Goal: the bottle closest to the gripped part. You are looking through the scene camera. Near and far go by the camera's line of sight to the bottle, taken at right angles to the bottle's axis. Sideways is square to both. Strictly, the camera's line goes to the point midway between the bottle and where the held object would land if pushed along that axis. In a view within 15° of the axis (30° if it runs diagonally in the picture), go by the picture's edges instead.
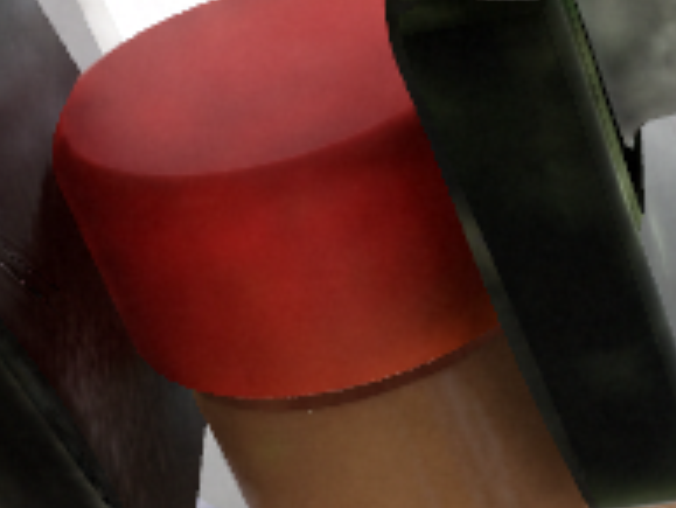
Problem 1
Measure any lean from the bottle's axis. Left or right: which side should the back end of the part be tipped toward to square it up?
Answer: Left
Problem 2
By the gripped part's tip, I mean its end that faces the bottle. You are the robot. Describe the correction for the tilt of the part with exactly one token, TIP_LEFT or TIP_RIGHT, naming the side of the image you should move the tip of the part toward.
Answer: TIP_RIGHT
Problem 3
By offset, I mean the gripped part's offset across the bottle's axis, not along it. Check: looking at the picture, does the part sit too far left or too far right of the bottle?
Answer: Too far left
